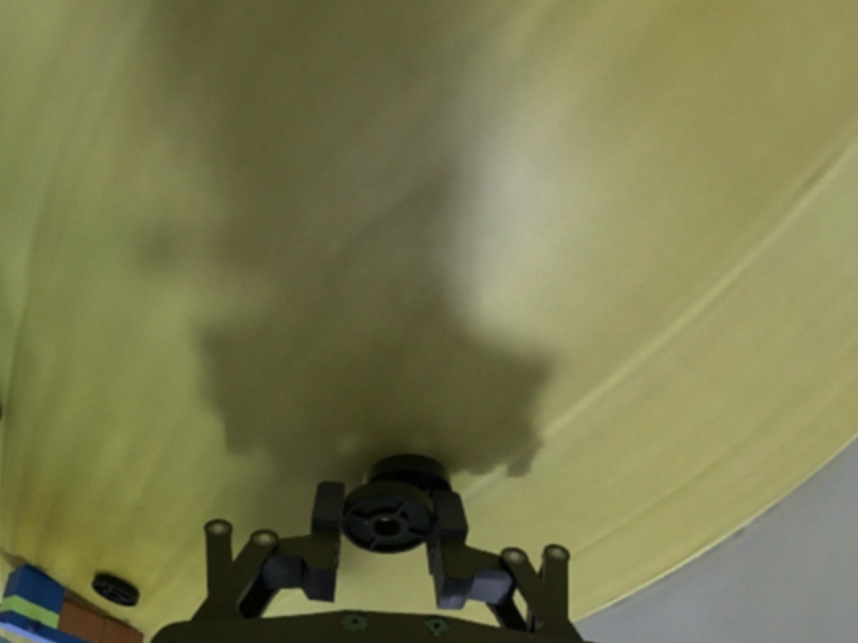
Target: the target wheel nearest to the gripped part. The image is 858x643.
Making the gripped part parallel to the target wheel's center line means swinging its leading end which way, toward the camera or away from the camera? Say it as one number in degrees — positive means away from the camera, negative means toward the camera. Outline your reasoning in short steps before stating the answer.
Leading end at (387, 511)
10 mm back along its center line: (387, 538)
If it were straight, that would be at (387, 540)
The difference has a component of 1.8 px toward the camera
At about 1.9 px/mm, that's 1.8 / 1.9 = 0.9 mm
Its rear end leans asin(0.9 / 10) = 5° that way, so its leading end points away from the camera
=> -5
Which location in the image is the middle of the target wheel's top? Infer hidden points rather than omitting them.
(407, 497)
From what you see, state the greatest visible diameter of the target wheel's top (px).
90 px
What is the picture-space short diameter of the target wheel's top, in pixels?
54 px
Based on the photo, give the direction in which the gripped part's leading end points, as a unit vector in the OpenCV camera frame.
[0.00, -0.50, 0.86]
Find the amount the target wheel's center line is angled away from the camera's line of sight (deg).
53 degrees
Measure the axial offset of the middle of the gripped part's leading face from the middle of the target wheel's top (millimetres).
5.3 mm
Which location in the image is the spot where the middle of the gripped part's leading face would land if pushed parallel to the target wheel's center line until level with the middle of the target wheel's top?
(387, 497)
